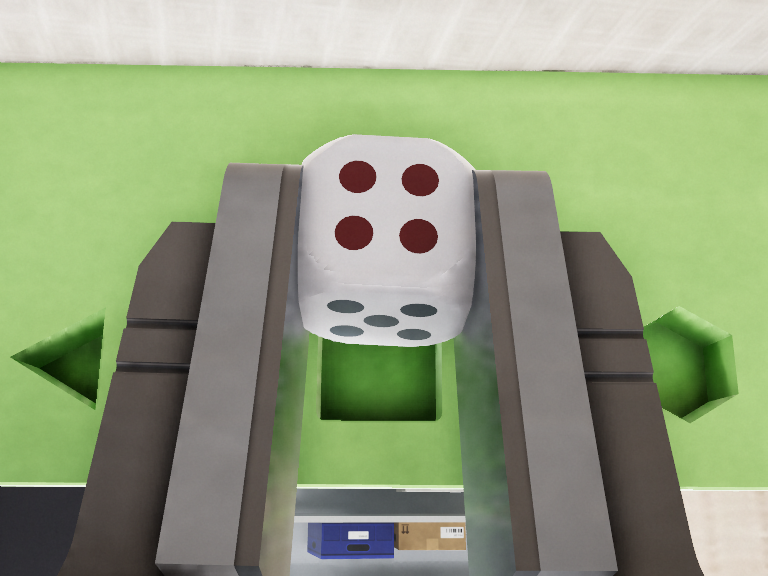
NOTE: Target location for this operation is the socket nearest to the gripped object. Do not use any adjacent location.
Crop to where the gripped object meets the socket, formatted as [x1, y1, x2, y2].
[210, 160, 610, 560]
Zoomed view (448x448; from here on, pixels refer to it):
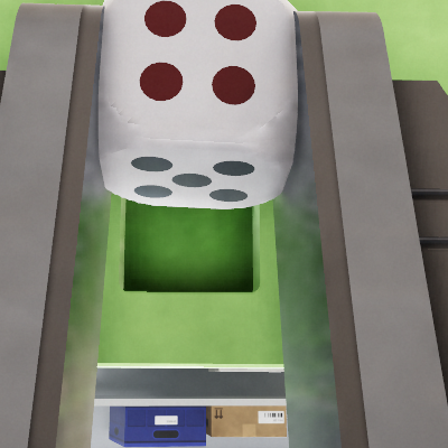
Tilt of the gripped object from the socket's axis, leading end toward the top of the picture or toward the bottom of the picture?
down
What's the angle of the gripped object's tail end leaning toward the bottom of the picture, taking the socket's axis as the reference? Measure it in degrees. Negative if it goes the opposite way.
-8
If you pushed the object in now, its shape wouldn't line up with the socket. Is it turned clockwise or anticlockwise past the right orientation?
It's turned clockwise past it.
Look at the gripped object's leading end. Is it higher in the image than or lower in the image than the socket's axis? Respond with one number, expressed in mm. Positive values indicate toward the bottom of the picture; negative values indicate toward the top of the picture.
-4.8
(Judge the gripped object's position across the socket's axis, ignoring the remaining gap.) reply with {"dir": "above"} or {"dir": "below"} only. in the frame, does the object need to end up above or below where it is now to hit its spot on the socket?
{"dir": "below"}
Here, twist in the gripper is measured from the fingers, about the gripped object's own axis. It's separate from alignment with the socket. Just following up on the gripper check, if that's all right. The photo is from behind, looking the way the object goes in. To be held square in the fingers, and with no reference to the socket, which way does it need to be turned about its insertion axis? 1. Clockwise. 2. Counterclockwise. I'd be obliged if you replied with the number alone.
2
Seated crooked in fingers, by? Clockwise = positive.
+2°
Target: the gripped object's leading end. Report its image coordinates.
x=193, y=133
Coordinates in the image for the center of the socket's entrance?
x=190, y=224
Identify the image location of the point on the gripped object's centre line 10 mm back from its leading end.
x=196, y=88
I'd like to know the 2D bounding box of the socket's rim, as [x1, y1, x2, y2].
[118, 159, 260, 292]
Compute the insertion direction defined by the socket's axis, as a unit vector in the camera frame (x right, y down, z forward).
[-0.02, 0.26, 0.97]
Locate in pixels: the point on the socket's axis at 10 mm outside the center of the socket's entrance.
x=191, y=210
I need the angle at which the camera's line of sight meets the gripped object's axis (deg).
23
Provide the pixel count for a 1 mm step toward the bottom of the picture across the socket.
8.0
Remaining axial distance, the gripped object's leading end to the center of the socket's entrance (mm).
Unclear when looking along the axis: probably 20 to 31 mm. A look from the side would help.
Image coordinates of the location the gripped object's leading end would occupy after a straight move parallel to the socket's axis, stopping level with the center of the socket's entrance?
x=189, y=186
